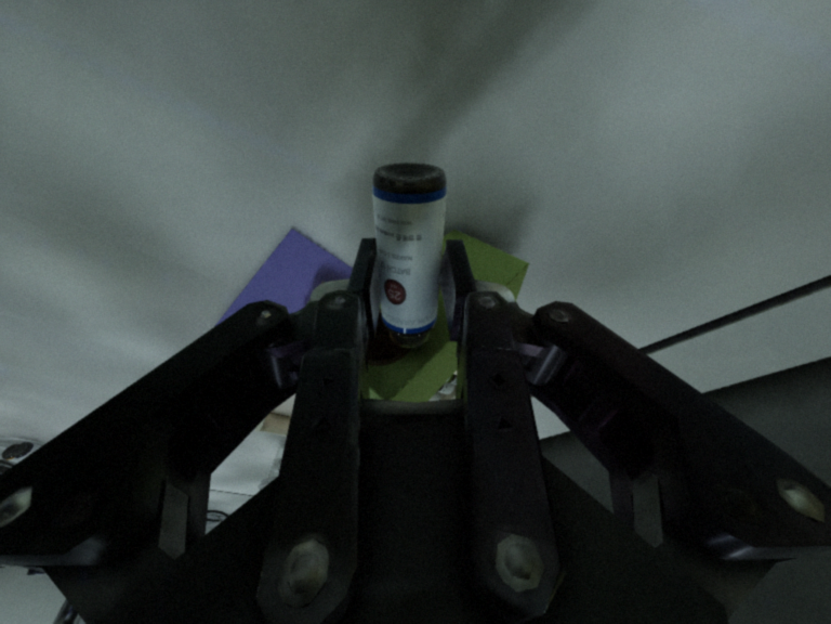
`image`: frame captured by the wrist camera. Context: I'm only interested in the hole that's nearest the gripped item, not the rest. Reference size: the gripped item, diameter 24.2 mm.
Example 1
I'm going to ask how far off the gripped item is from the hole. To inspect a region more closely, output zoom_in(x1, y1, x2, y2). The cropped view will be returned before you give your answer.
zoom_in(250, 110, 580, 440)
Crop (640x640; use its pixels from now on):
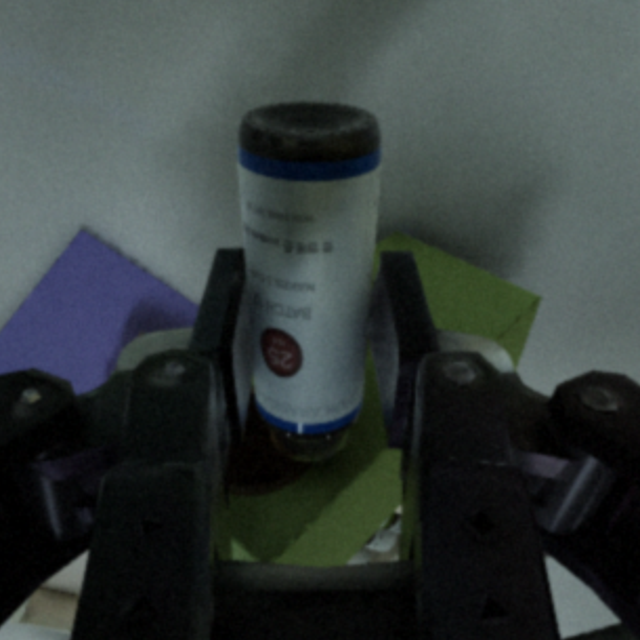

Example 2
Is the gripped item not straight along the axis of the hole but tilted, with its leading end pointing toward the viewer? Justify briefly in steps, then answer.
If it were straight, the gripped item would be seen about 38° from end-on
It's seen about 47° from end-on
Its back end leans 47 - 38 = 9° away from the viewer, so its leading end points toward the viewer
Answer: yes

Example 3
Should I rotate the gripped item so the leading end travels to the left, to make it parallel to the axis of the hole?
no

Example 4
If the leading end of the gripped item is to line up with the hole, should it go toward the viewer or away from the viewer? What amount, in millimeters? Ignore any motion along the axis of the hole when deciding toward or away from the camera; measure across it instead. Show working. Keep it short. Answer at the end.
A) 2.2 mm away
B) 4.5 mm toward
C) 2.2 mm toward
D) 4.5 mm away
Leading end at (309, 433), hole at (252, 436)
Gap along the axis ≈ 4.7 mm
Pushed straight in, it lands at (309, 445)
Its miss has a component of 14.7 px toward the viewer
Scale that way ≈ 3.24 px/mm
Offset = 14.7 / 3.24 = 4.5 mm
Answer: D
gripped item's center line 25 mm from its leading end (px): (309, 346)
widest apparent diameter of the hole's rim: 117 px
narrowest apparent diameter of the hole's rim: 91 px
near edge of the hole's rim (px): (254, 485)
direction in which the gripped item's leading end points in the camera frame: [-0.01, 0.78, 0.63]
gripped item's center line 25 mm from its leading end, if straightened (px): (307, 358)
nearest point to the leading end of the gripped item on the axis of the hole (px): (250, 424)
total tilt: 9°
